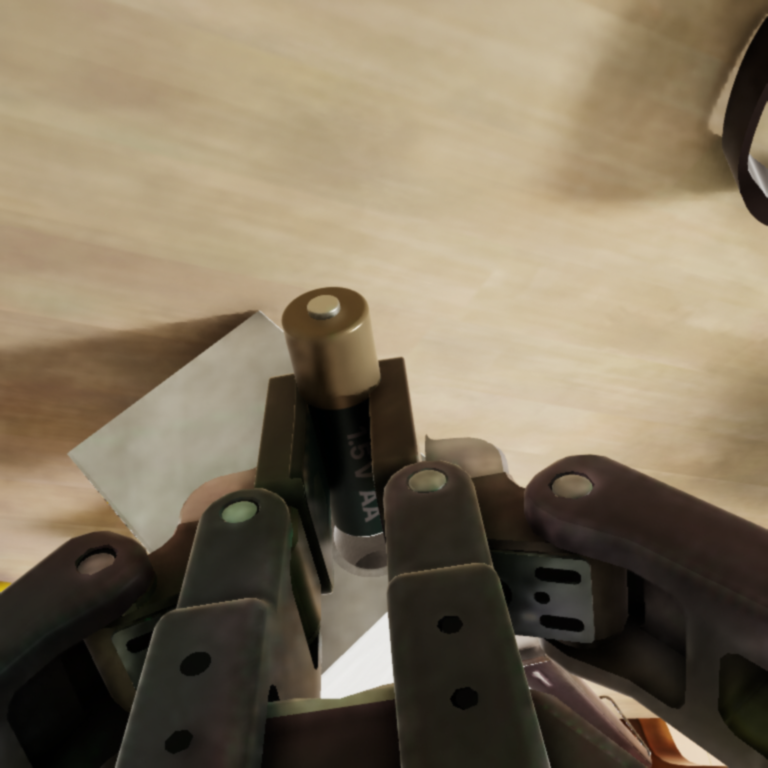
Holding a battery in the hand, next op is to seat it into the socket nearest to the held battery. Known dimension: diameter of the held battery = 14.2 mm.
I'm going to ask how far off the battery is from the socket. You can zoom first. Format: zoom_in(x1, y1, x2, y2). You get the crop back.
zoom_in(210, 270, 580, 640)
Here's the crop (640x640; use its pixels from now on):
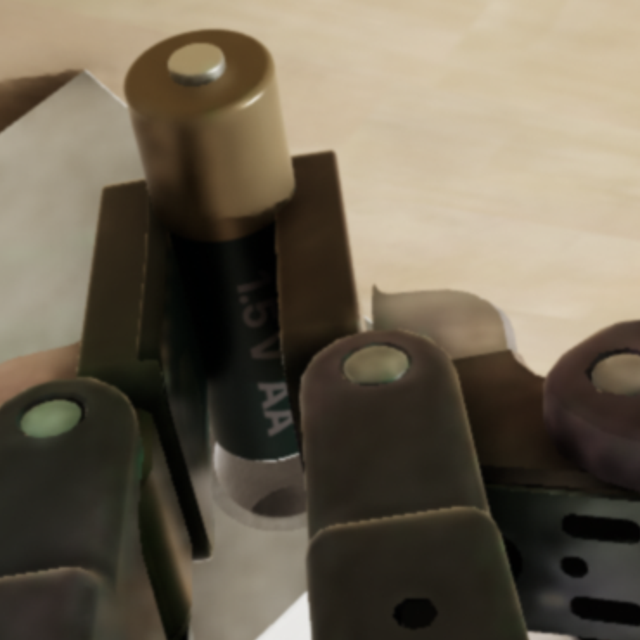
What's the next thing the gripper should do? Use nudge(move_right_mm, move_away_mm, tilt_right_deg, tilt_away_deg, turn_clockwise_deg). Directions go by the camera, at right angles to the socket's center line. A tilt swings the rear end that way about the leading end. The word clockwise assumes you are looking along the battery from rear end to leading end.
nudge(0.2, -0.2, 0, -17, 0)
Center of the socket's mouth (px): (280, 453)
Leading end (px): (271, 418)
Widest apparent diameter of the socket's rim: 133 px
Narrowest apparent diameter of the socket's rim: 123 px
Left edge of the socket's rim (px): (214, 468)
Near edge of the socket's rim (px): (293, 516)
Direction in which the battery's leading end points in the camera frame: [0.12, 0.75, 0.65]
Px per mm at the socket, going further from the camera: 7.8
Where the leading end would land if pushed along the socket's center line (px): (278, 452)
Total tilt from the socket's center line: 17 degrees
